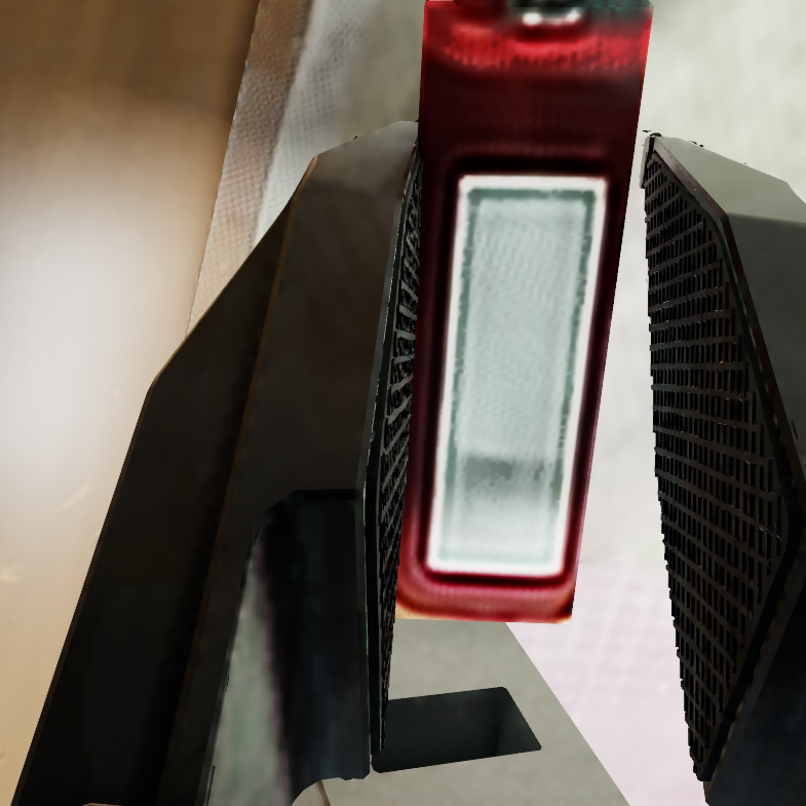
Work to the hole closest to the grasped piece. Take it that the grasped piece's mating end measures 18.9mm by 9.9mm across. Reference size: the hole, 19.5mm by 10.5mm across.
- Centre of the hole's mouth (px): (444, 727)
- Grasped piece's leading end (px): (481, 596)
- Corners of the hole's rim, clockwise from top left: (346, 704), (505, 686), (545, 749), (375, 773)
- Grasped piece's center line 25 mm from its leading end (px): (496, 401)
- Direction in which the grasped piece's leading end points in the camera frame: [-0.03, 0.93, 0.38]
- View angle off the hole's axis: 52°
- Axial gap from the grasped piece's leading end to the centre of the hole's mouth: 15 mm
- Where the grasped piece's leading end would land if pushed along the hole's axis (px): (461, 714)
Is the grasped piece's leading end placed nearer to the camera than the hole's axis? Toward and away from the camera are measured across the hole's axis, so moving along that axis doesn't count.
No
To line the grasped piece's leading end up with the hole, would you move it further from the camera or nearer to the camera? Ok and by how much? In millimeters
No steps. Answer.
3 mm nearer
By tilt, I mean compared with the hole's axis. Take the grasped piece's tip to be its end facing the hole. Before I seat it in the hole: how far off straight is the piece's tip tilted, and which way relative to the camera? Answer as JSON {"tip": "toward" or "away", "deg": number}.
{"tip": "away", "deg": 11}
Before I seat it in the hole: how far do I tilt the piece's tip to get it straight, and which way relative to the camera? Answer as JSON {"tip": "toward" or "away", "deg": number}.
{"tip": "toward", "deg": 11}
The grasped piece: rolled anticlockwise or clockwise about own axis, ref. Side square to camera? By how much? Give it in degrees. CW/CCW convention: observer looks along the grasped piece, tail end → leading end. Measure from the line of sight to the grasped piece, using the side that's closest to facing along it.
3° anticlockwise
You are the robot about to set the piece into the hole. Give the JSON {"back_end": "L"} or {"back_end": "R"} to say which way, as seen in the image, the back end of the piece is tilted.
{"back_end": "L"}
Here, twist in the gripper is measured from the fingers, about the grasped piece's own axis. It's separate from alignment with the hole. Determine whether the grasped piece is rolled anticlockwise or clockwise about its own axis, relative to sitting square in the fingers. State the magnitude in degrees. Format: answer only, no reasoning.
0°
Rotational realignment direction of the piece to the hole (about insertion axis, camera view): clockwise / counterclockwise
counterclockwise
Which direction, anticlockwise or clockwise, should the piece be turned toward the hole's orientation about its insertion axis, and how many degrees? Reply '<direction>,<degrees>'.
anticlockwise,23
